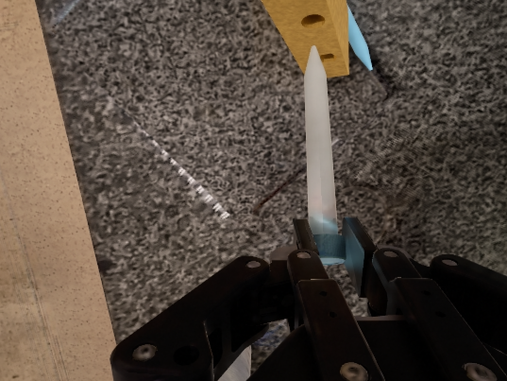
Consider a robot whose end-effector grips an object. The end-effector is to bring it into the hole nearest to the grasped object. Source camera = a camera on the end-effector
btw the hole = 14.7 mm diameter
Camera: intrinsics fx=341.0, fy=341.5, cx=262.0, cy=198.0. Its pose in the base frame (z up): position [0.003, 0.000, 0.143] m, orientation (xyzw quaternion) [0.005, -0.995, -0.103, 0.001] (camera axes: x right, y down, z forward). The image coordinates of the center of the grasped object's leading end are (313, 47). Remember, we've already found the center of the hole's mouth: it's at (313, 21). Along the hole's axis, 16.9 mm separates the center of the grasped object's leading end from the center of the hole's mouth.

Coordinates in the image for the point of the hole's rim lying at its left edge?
(301, 22)
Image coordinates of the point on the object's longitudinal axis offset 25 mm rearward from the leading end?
(315, 80)
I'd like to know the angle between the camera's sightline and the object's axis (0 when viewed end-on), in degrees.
46
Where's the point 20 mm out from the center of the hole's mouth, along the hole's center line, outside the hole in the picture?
(313, 52)
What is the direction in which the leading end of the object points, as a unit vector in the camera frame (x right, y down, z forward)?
[0.01, -0.94, 0.35]
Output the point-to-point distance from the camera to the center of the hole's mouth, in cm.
24.3 cm
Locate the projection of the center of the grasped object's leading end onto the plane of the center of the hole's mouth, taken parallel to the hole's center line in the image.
(313, 21)
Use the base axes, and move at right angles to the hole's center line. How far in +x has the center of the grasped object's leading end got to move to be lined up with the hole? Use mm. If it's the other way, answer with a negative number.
0.2
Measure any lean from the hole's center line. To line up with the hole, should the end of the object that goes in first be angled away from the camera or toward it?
toward
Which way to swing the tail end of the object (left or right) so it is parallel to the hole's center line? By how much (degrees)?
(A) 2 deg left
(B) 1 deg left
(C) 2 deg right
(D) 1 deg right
A
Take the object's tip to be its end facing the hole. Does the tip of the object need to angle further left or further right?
Further right
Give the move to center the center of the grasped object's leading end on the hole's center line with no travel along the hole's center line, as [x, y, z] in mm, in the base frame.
[0.2, 0.0, -0.1]
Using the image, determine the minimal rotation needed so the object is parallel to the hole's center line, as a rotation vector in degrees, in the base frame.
[-15, 0, 0]
